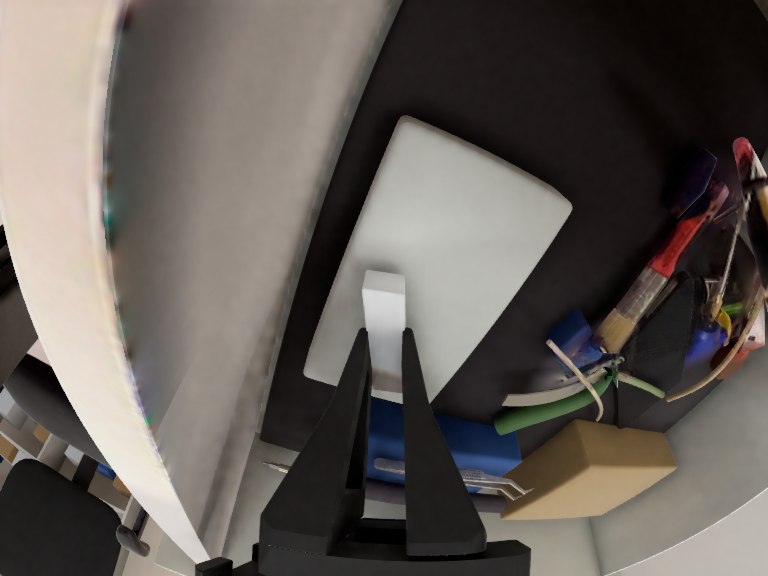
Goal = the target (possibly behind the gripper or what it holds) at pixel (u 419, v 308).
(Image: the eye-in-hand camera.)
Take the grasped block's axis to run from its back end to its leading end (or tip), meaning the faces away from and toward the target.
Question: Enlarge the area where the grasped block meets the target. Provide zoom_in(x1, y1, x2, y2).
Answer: zoom_in(250, 50, 690, 490)
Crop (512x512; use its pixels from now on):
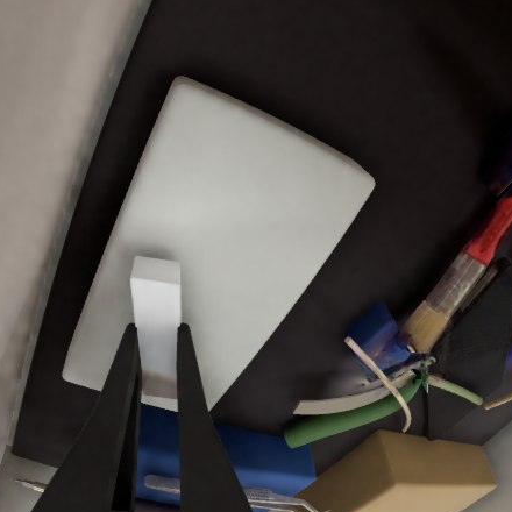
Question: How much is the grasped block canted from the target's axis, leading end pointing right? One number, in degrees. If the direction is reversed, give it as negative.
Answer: 1
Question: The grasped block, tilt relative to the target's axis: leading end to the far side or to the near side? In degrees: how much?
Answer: far side, 1°
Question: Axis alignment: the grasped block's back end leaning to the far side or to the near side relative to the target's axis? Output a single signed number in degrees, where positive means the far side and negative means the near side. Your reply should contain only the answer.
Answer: -1
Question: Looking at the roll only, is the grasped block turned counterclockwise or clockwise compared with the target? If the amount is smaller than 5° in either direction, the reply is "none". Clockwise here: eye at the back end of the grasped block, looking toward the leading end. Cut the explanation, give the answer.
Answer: counterclockwise
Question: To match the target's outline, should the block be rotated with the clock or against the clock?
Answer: with
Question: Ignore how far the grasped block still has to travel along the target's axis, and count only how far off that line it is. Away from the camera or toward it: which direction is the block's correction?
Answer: Toward the camera.
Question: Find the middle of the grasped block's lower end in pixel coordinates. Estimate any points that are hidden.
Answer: (160, 321)
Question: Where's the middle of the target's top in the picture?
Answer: (196, 300)
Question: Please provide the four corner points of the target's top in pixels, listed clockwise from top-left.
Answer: (177, 83), (379, 184), (203, 420), (60, 380)
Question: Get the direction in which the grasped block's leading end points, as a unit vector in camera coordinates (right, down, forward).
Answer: [0.06, -0.56, 0.83]
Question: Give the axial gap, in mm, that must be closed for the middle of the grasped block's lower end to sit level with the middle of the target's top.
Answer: 5 mm
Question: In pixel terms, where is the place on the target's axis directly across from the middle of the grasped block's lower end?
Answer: (197, 310)
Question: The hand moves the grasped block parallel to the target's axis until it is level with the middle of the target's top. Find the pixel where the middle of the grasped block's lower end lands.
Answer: (161, 312)
